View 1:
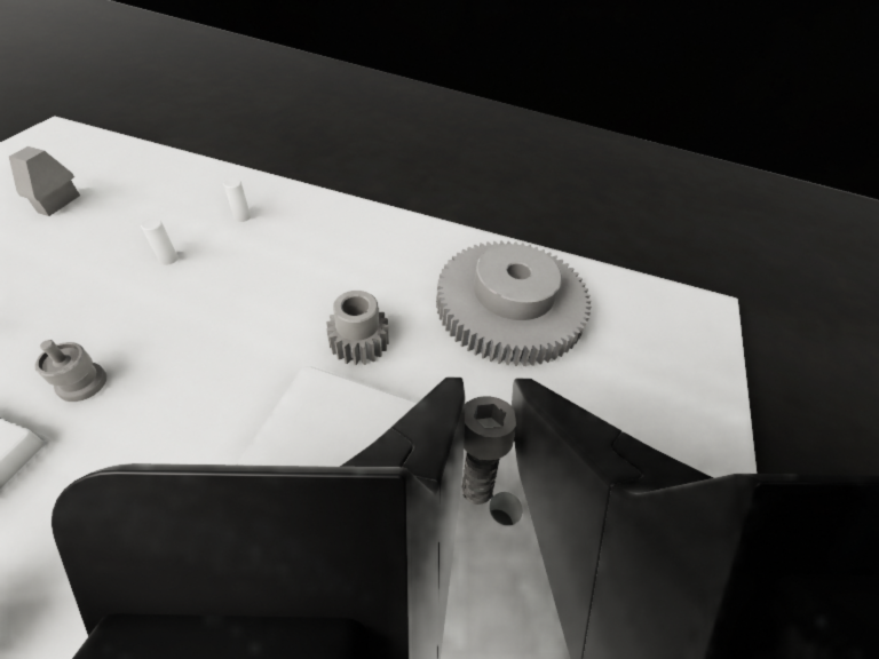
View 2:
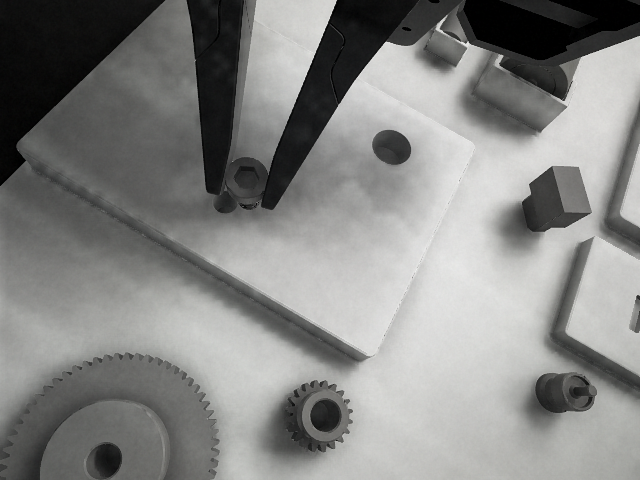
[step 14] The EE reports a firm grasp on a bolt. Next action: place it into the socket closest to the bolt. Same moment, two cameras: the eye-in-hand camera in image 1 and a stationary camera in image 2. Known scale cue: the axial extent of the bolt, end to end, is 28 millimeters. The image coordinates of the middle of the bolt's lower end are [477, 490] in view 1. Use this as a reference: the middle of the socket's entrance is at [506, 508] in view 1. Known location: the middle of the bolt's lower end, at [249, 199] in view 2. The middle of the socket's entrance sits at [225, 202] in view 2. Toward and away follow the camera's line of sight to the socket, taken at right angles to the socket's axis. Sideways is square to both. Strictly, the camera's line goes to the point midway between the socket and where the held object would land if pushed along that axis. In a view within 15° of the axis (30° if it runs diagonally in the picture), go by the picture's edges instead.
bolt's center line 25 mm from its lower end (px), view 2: [246, 180]
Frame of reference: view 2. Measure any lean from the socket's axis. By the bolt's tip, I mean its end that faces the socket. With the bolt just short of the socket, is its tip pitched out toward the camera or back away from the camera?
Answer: Back away from the camera
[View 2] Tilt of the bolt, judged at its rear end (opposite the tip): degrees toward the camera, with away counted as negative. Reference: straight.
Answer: 13°
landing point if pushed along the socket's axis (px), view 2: [248, 209]
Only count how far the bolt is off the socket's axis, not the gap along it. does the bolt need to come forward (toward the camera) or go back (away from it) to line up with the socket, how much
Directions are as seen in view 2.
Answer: back, 3.3 mm
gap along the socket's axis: 9.4 mm
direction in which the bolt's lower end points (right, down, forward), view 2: [-0.13, 0.13, 0.98]
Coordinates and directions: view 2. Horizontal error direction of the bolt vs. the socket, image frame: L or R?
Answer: R
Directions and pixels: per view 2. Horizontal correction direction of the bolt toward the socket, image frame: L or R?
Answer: L
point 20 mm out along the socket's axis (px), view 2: [223, 176]
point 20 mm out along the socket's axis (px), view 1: [520, 478]
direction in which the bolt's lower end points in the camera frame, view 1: [-0.05, 0.80, 0.59]
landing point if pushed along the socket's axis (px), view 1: [472, 503]
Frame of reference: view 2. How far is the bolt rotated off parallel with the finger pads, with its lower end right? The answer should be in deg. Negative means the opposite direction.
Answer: 3
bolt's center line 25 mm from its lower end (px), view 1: [488, 425]
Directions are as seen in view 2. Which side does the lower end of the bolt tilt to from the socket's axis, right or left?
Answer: right
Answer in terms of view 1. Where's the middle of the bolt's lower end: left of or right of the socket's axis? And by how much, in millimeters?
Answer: left, 8.8 mm
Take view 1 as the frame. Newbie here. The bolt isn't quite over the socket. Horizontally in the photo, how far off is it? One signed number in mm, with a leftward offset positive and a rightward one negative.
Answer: +8.8 mm
